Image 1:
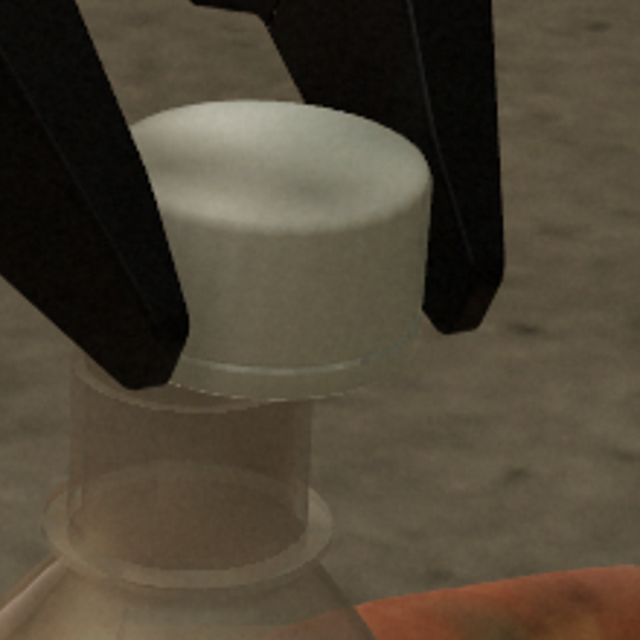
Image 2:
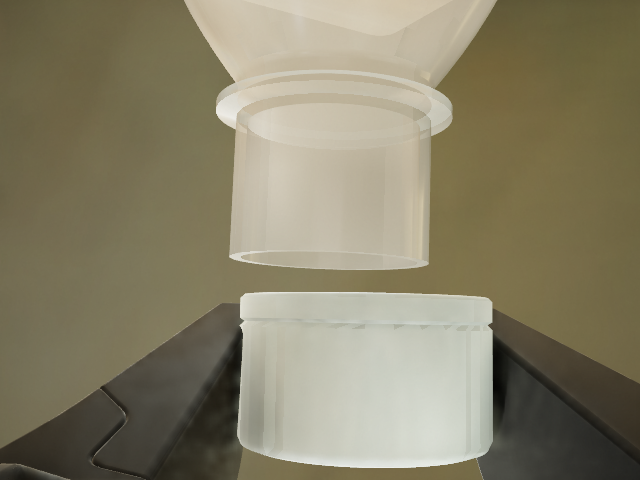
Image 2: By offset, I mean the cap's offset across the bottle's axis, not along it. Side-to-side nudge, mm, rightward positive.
-4.8 mm
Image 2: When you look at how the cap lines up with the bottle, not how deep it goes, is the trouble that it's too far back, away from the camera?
Yes
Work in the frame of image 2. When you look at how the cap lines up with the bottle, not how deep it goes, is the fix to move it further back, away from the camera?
No
